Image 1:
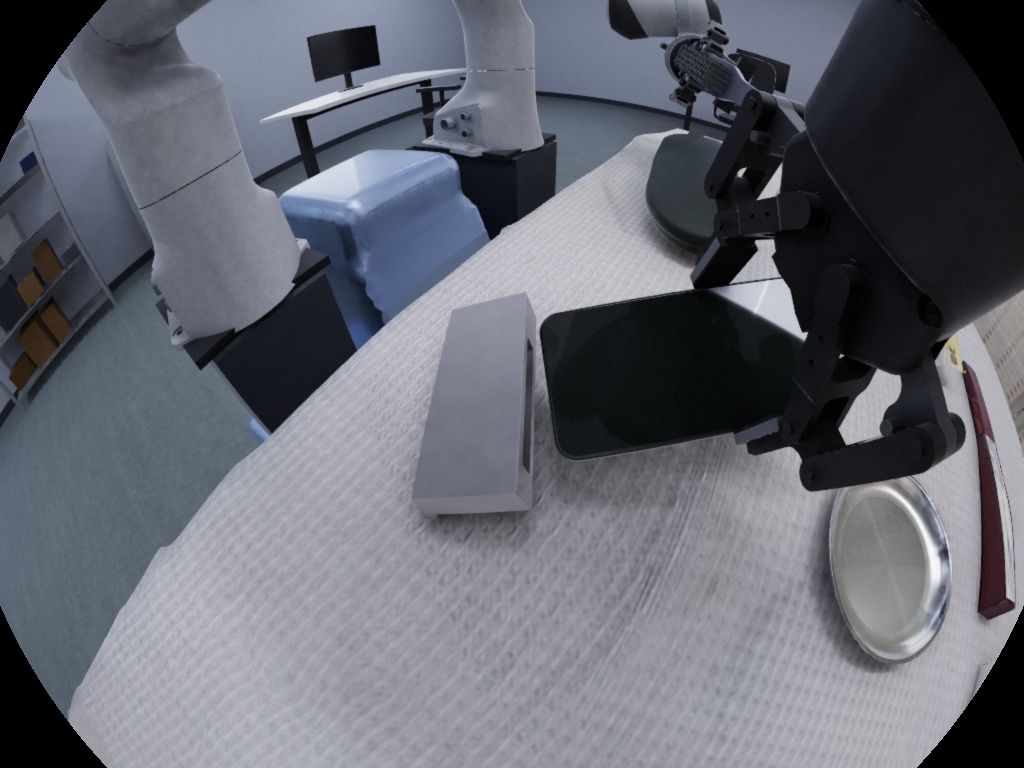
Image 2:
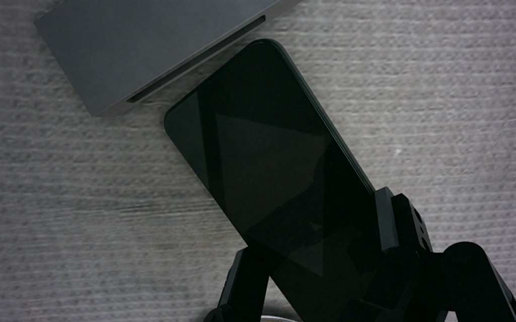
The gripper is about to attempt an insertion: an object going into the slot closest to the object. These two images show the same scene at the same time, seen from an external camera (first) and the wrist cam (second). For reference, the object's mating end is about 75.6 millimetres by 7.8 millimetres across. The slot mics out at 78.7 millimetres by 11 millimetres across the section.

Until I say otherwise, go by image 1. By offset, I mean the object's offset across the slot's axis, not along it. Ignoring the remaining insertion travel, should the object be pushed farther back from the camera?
Yes.
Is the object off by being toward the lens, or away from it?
Toward the lens, 2.9 mm.
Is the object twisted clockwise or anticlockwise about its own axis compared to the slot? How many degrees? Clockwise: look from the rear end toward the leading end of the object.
22.4 degrees anticlockwise
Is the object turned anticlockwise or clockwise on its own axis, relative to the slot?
Anticlockwise
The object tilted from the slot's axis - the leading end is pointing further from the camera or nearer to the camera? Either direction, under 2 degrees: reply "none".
Nearer
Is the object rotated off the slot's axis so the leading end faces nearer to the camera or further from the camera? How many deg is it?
6.1 degrees nearer
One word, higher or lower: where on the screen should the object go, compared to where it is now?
lower
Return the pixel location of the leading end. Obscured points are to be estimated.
(547, 387)
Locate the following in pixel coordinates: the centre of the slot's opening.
(528, 398)
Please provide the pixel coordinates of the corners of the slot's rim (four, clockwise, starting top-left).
(527, 336), (533, 349), (529, 474), (522, 464)
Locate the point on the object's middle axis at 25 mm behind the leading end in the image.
(598, 378)
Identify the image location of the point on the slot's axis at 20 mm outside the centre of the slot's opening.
(567, 392)
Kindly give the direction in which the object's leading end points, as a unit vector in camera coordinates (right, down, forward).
[-0.97, 0.17, 0.18]
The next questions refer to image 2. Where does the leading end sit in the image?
(207, 78)
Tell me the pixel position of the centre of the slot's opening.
(195, 60)
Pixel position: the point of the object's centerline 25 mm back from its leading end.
(238, 121)
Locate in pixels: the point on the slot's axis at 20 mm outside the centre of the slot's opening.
(216, 96)
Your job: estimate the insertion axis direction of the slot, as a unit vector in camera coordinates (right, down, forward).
[-0.50, -0.86, -0.07]
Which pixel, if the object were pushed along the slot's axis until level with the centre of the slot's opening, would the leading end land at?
(195, 57)
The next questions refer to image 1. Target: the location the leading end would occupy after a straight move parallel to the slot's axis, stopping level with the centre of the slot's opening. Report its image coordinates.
(525, 390)
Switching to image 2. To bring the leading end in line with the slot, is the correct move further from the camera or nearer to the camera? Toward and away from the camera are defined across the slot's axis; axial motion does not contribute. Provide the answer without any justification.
Further
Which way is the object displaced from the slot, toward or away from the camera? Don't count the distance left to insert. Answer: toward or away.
toward
